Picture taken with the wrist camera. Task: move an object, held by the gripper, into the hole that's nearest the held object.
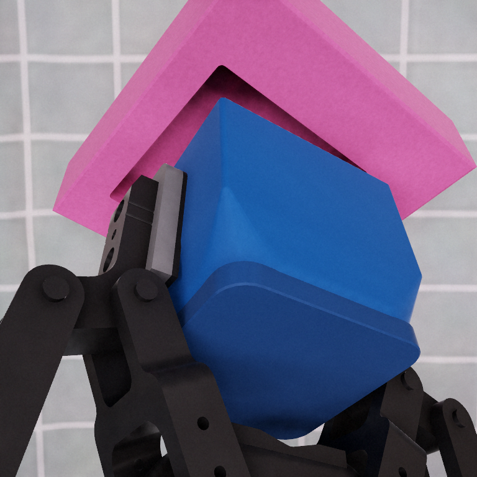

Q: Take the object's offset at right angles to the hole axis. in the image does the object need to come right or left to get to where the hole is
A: left
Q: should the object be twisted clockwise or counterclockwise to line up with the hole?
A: clockwise
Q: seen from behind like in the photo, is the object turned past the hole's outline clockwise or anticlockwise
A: anticlockwise
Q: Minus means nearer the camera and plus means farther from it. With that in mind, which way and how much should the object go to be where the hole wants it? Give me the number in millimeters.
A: +3.5 mm
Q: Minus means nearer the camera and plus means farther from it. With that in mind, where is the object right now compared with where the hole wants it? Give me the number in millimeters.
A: -3.5 mm
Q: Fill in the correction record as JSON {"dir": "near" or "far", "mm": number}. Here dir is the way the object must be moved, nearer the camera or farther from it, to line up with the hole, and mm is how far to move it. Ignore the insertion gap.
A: {"dir": "far", "mm": 3.5}
